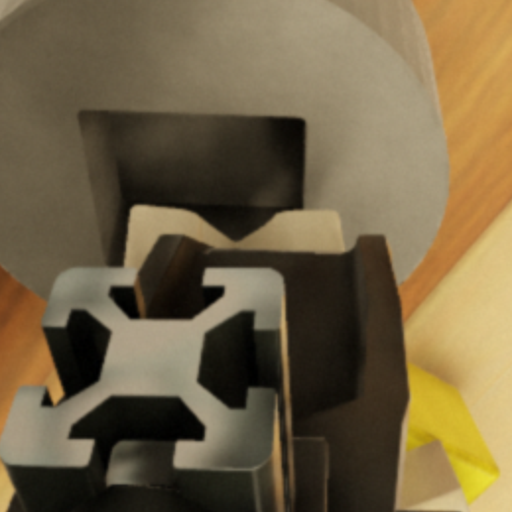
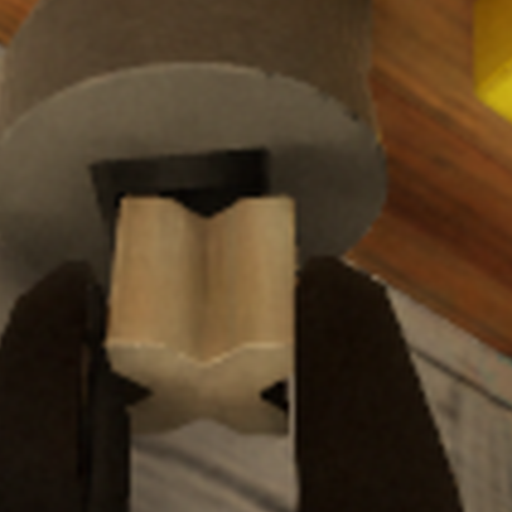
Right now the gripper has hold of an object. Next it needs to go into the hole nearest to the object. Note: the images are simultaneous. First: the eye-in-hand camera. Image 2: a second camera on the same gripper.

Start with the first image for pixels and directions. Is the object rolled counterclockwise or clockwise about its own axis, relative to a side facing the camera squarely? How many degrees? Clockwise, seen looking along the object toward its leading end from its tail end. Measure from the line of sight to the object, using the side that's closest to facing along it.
Clockwise, 4 deg
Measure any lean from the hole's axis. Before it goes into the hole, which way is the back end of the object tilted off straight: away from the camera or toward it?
The back end is tilted 4° toward the camera.
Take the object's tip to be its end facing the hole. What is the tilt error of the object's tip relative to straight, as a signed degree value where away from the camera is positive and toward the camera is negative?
+4°
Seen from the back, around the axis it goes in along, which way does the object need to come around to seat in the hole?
Counterclockwise
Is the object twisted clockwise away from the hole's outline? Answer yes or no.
Yes
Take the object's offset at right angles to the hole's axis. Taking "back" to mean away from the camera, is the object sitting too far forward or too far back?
too far back
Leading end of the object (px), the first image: (233, 281)
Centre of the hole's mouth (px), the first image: (198, 199)
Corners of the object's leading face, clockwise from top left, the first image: (130, 203), (342, 208), (318, 346), (136, 345)
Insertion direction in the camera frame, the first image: [0.02, -0.71, 0.70]
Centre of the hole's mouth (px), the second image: (185, 207)
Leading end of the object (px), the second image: (206, 247)
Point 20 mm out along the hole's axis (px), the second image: (189, 315)
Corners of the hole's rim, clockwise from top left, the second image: (86, 160), (270, 146), (271, 248), (113, 260)
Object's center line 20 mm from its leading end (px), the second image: (204, 364)
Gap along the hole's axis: 11.5 mm
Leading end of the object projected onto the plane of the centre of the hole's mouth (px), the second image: (203, 187)
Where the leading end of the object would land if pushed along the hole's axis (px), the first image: (238, 219)
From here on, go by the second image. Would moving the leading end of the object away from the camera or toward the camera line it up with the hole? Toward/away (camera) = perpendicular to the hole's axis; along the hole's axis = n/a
Away
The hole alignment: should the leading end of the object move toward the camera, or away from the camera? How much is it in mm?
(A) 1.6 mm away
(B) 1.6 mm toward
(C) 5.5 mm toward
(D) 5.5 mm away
D
